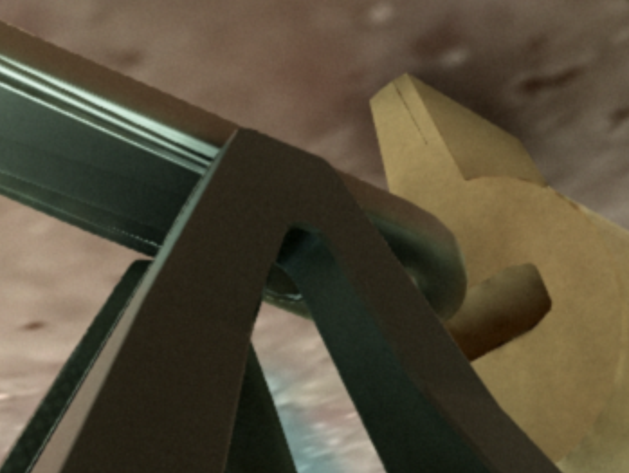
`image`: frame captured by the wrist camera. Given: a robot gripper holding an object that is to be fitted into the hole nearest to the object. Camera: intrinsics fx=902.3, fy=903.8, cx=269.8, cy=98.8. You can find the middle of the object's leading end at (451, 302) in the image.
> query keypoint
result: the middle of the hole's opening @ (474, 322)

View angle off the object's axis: 55°
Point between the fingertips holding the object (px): (226, 221)

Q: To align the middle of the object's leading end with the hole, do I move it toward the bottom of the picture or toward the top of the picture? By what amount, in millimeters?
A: Down, 1.8 mm

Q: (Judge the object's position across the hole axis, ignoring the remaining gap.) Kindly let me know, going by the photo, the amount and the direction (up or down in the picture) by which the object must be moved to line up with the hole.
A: Down, 1.8 mm

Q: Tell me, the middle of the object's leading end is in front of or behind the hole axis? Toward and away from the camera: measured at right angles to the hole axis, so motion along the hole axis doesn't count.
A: In front

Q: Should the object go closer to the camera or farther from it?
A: Farther
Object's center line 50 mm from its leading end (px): (138, 167)
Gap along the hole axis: 10.4 mm

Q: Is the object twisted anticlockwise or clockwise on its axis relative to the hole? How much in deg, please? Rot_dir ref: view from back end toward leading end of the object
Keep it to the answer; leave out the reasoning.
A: Anticlockwise, 1°
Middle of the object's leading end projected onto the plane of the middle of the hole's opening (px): (491, 315)
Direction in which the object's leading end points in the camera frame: [0.85, 0.41, 0.33]

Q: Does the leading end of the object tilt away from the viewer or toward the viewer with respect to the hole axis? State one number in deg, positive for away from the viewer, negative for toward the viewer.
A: -20
